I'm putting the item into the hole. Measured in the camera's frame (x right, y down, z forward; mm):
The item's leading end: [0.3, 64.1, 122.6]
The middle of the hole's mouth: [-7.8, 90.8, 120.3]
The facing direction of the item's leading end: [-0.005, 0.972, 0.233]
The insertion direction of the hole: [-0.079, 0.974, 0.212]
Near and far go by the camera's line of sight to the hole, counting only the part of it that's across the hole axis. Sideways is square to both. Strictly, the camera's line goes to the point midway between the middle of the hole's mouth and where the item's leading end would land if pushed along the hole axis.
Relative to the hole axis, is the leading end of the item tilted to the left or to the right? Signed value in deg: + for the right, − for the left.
4
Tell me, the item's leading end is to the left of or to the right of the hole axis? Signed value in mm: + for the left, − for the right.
-6
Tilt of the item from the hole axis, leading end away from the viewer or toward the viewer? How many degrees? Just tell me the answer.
away, 1 degree
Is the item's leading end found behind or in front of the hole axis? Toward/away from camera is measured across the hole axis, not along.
behind
